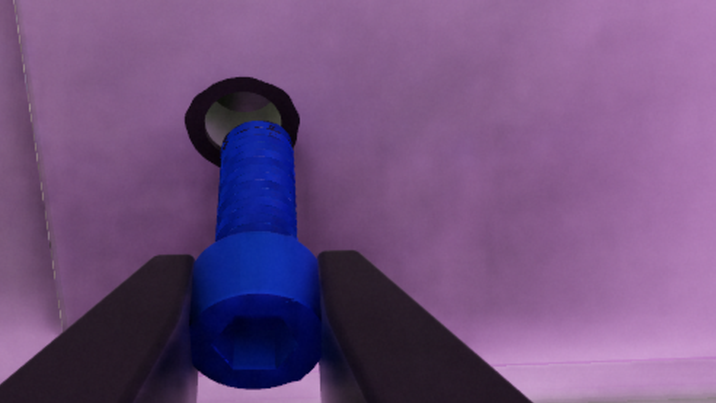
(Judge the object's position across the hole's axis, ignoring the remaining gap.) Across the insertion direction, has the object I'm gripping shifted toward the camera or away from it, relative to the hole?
It has shifted away from the camera.
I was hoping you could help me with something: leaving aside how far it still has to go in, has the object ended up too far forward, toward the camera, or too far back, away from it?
back
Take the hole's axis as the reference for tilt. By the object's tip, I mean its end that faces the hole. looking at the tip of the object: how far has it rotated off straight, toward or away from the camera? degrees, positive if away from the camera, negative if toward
-5°
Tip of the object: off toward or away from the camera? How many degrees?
Toward, 5°
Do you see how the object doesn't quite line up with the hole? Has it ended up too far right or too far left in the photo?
It's ended up too far right.
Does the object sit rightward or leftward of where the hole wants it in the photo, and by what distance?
Rightward, 1.6 mm
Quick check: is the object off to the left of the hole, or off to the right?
It's off to the right.
